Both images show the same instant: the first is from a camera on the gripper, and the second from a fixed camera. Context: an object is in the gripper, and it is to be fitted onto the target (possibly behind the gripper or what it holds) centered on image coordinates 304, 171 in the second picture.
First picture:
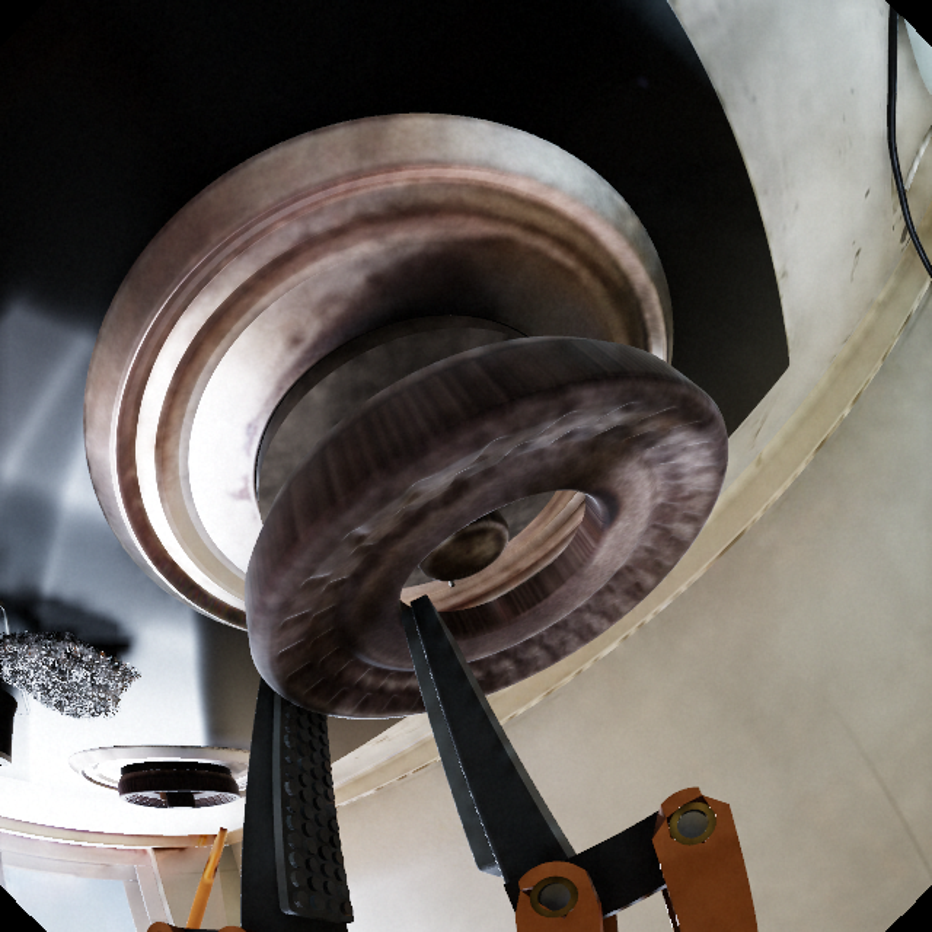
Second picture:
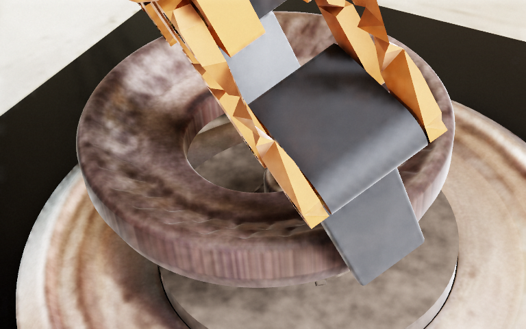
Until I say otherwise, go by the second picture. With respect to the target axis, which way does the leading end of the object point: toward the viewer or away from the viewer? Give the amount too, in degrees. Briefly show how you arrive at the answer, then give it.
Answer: Leading end at (266, 153)
10 mm back along its center line: (264, 130)
If it were straight, that would be at (265, 130)
The difference has a component of 0.2 px toward the viewer
At about 1.92 px/mm, that's 0.2 / 1.92 = 0.1 mm
Its rear end leans asin(0.1 / 10) = 1° that way, so its leading end points away from the viewer
=> away, 1 deg
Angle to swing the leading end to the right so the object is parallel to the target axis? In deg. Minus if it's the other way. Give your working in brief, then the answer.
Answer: Leading end at (266, 153)
10 mm back along its center line: (264, 130)
If it were straight, that would be at (265, 130)
The difference has a component of 0.2 px to the left
At about 3.02 px/mm, that's 0.2 / 3.02 = 0.1 mm
Its rear end leans asin(0.1 / 10) = 1° that way, so its leading end points to the right
=> -1
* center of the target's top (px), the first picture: (468, 555)
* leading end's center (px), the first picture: (494, 550)
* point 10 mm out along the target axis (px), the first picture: (483, 582)
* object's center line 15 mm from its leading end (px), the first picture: (521, 597)
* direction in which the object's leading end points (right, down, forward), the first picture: [-0.39, -0.63, 0.67]
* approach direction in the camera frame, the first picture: [-0.40, -0.64, 0.66]
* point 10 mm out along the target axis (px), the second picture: (303, 149)
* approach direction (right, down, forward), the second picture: [0.05, 0.74, 0.67]
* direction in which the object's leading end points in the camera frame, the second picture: [0.06, 0.74, 0.67]
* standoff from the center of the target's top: 8.8 mm
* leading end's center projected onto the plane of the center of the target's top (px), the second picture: (267, 172)
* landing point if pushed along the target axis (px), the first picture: (479, 525)
